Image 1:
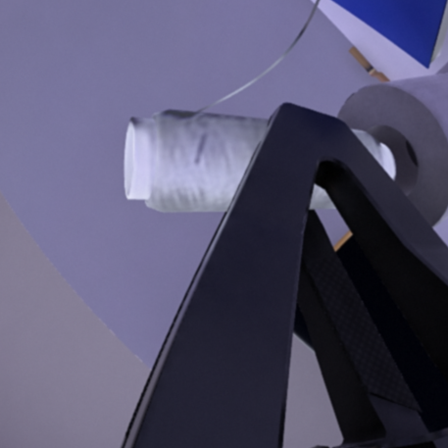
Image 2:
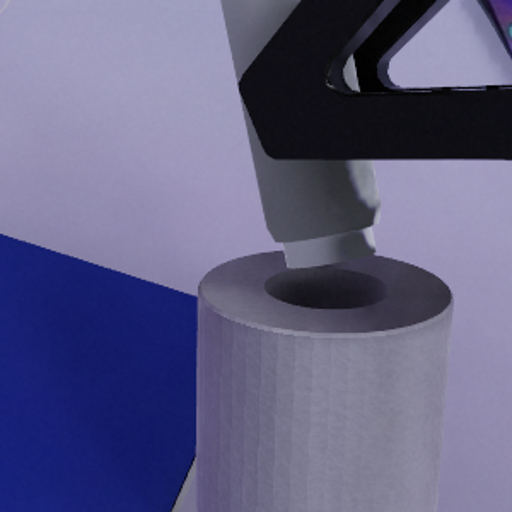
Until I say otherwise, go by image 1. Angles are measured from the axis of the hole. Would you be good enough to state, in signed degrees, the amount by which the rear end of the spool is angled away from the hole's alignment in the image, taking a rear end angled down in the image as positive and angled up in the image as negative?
-18°
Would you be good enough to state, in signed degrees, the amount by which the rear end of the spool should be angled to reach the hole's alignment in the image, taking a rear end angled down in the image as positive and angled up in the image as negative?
+18°
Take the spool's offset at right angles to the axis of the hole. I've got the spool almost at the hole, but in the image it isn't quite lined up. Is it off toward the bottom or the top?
bottom
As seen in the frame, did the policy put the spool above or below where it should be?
Below
